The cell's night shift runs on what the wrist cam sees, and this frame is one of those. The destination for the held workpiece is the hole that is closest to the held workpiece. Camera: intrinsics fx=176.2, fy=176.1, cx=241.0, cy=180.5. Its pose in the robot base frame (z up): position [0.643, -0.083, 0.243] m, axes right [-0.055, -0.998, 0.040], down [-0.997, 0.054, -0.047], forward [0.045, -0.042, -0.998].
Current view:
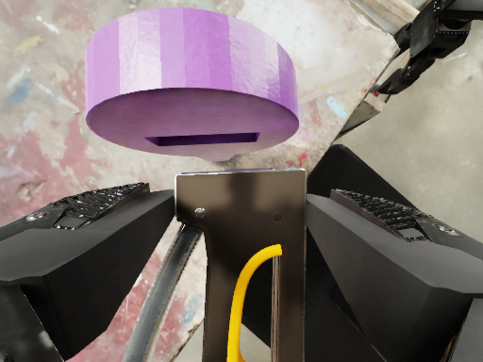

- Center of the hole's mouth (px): [205, 139]
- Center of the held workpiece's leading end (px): [240, 169]
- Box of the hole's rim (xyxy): [142, 132, 260, 146]
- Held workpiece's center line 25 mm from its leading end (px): [242, 208]
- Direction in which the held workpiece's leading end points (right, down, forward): [-0.04, -1.00, 0.07]
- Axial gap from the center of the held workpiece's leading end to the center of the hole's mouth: 27.3 mm
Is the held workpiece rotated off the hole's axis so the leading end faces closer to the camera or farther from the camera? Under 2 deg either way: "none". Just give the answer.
none
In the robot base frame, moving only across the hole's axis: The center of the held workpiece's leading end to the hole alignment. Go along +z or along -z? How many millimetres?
Hard to tell from this view: somewhere between 26.0 mm -z and 16.0 mm -z. I'd look again from closer, or from another side.
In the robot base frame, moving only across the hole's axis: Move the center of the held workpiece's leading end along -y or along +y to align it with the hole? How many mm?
25.2 mm +y
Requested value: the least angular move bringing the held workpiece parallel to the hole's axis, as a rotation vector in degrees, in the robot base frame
[0, -1, 1]
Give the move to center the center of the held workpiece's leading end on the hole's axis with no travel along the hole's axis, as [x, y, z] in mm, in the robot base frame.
[0.0, 25.2, -22.7]
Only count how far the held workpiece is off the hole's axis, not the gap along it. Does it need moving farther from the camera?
Yes.
